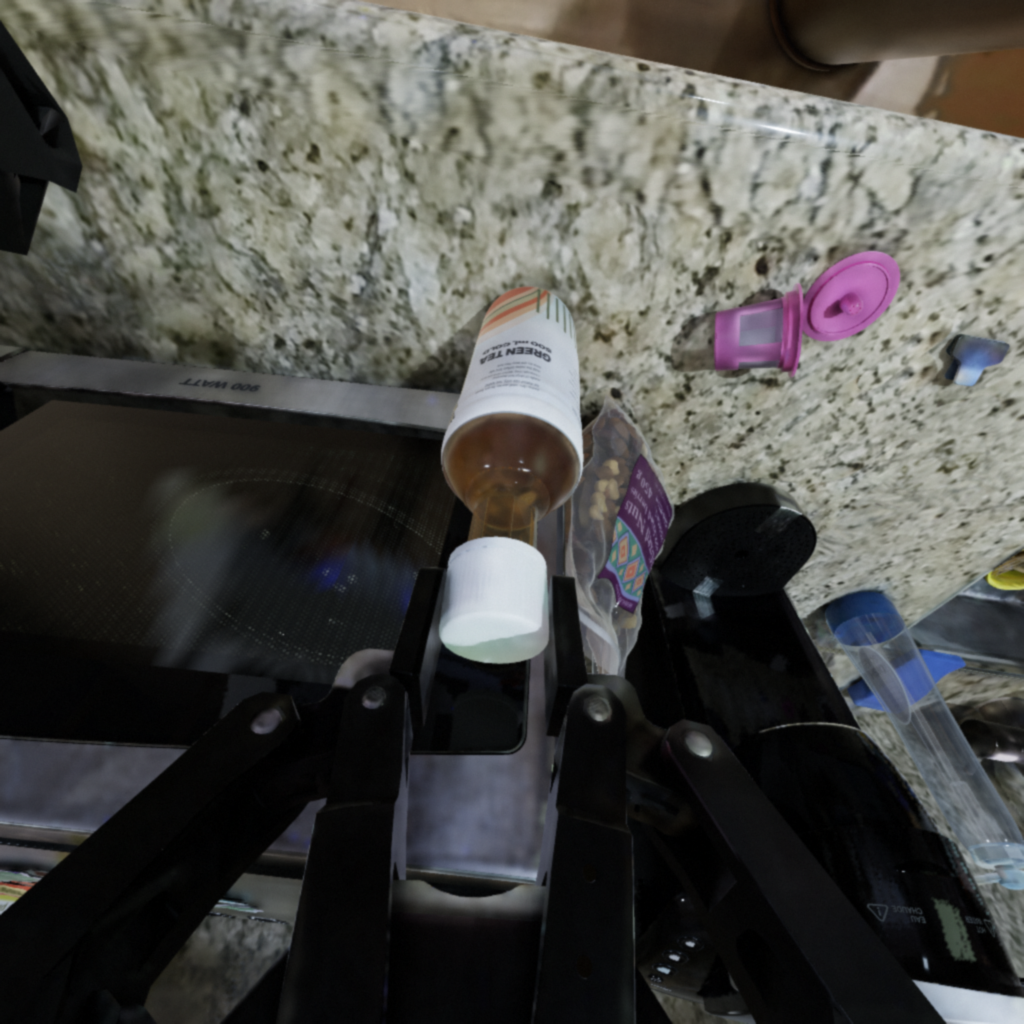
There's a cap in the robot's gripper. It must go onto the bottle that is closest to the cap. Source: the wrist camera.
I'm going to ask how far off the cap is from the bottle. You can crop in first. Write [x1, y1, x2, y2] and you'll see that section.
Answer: [360, 360, 660, 660]
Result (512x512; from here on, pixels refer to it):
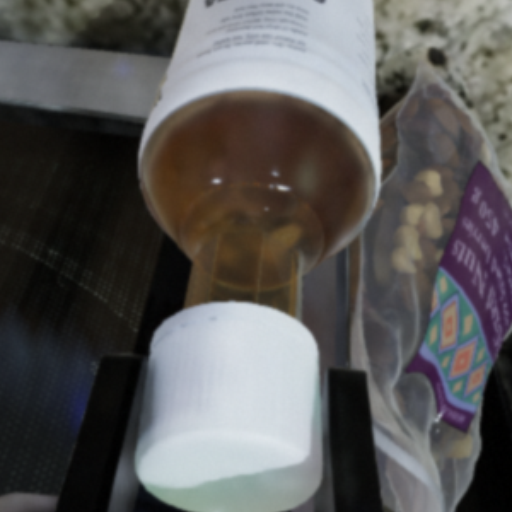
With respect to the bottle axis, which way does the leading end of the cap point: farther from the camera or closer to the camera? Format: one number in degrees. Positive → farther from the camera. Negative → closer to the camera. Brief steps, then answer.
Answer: If it were straight, the cap would be seen about 51° from end-on
It's seen about 56° from end-on
Its back end leans 56 - 51 = 5° farther from the camera, so its leading end points closer to the camera
=> -5
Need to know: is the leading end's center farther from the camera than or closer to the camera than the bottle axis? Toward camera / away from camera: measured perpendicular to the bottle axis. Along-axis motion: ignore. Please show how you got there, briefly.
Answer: Leading end at (234, 353), bottle at (240, 340)
Gap along the axis ≈ 16.4 mm
Pushed straight on, it lands at (242, 288)
Its miss has a component of 52.2 px closer to the camera
Scale that way ≈ 3.31 px/mm
Offset = 52.2 / 3.31 = 15.8 mm
=> Closer
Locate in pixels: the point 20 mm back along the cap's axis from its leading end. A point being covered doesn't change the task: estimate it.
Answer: (224, 455)
